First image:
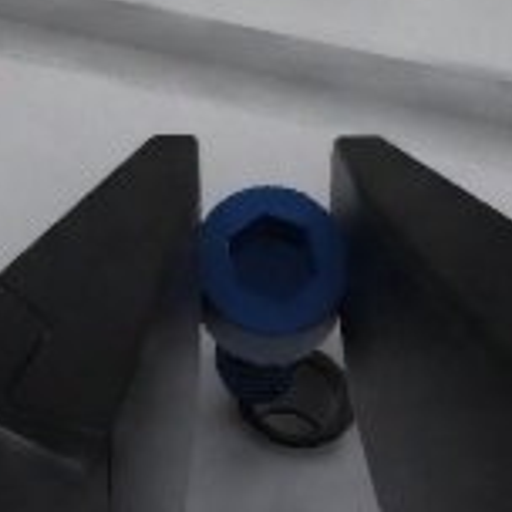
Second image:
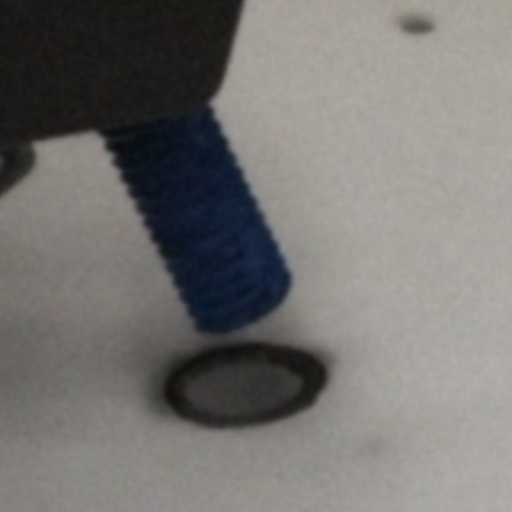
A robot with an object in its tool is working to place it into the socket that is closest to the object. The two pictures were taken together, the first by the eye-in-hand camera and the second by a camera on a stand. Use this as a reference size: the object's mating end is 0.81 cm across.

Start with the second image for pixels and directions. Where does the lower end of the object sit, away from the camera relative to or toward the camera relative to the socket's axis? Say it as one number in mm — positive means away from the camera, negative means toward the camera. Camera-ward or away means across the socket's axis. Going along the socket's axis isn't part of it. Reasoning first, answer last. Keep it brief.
The second image: bottom at [244, 303], socket at [243, 383]
The first image: bottom at [256, 361], socket at [294, 394]
Let g be the gap along the axis, d the offset away from the second image's camera, and s the offset to the right in the second image
s ≈ 0.7 mm
In the second image it looks 5.9 mm out along the axis: 0.86 g + 0.51 d = 5.9
In the first image it looks -4.1 mm across the axis (right is positive): -0.97 d - 0.24 s = -4.1
Solving: g = 4.5 mm, d = 4.1 mm
So: 4.1
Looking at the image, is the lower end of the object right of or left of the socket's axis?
right
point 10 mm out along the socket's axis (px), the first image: [303, 332]
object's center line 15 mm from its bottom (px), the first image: [263, 310]
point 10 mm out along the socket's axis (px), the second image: [231, 263]
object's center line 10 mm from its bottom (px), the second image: [188, 188]
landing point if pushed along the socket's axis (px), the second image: [249, 355]
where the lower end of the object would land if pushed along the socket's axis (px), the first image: [252, 388]
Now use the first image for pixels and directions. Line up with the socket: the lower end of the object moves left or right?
right
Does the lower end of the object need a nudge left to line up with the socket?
no
